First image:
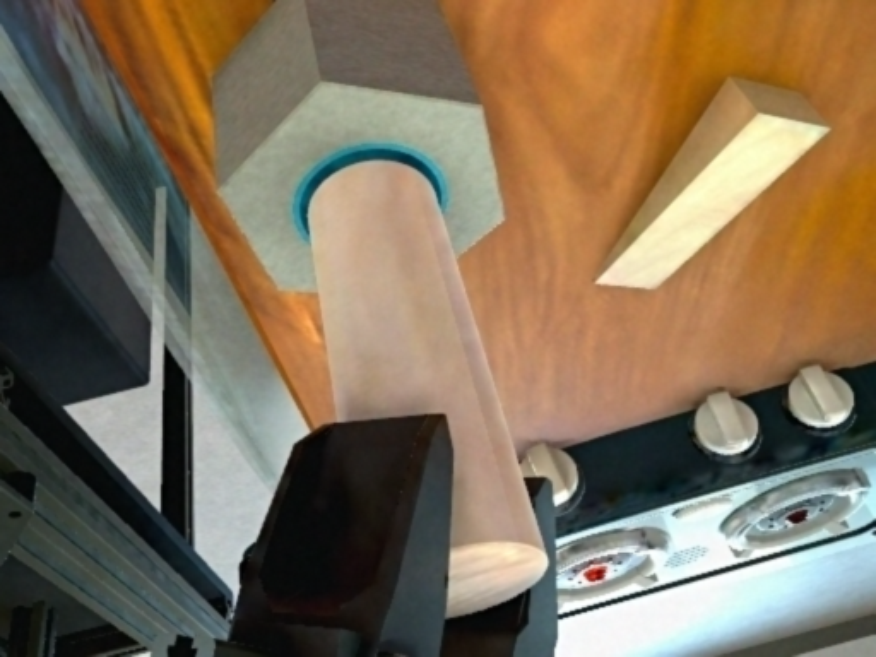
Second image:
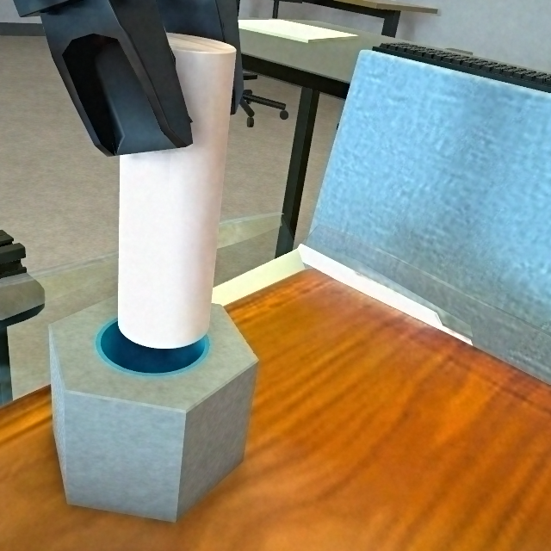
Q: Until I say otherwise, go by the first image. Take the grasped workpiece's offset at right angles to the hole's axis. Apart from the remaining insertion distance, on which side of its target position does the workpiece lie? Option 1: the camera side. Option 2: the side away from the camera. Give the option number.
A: 1
